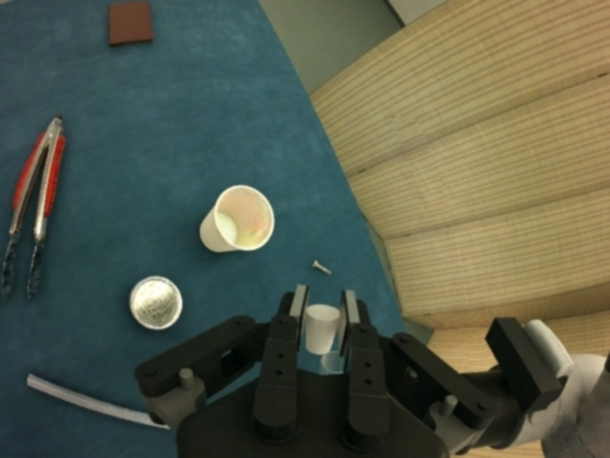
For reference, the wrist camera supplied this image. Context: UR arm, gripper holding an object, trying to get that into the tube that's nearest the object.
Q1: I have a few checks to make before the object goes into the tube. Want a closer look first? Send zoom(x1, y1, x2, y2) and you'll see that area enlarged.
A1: zoom(250, 290, 360, 400)
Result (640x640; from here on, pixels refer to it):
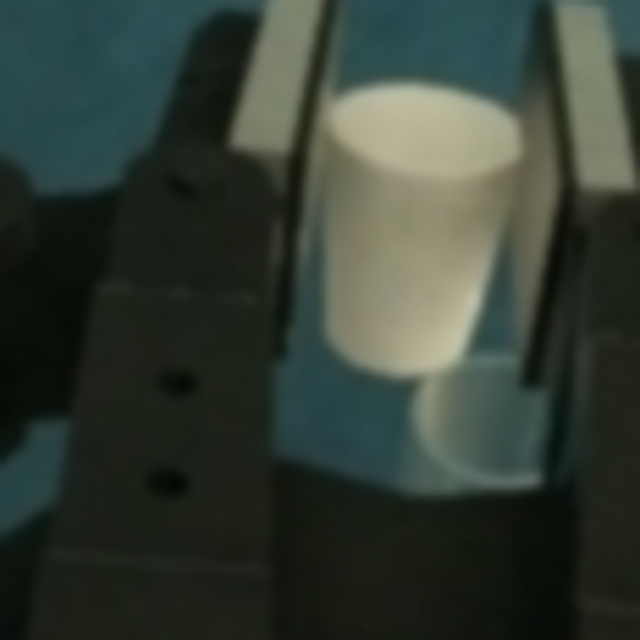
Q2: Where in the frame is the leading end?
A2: (395, 339)
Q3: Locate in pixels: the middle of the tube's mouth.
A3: (501, 414)
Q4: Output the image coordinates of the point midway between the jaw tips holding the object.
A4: (427, 101)
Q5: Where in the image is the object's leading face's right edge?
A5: (465, 351)
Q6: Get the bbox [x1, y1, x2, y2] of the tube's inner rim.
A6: [421, 359, 579, 473]
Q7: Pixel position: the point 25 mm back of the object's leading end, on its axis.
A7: (425, 135)
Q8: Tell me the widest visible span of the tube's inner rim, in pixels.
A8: 159 px
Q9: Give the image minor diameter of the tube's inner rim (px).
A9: 113 px
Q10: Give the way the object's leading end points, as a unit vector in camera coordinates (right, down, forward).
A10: [-0.11, 0.98, 0.17]
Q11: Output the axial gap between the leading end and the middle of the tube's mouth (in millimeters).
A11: 16.7 mm
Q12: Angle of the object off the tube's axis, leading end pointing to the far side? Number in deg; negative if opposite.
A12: -12
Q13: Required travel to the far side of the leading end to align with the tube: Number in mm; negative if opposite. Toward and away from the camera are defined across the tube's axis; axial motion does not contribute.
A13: 7.5
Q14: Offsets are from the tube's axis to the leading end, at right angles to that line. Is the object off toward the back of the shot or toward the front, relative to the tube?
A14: Toward the front
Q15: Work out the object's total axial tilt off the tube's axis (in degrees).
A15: 12°
